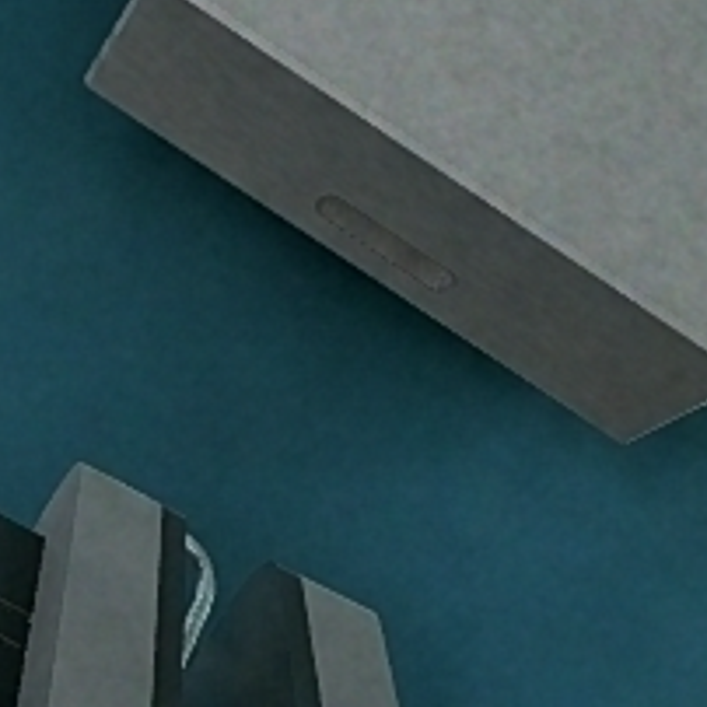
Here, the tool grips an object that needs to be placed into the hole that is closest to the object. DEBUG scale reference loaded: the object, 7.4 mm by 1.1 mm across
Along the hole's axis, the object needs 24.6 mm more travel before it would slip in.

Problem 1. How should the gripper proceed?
Tilt the object's back end 6° left and 10° away from the camera, pivoting on its leading end. Shift the object 2 mm right. Then slide it straight in.
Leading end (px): (181, 530)
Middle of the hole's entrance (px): (386, 244)
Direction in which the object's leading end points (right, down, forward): [0.39, -0.82, 0.42]
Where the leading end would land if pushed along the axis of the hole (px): (362, 226)
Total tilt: 12°
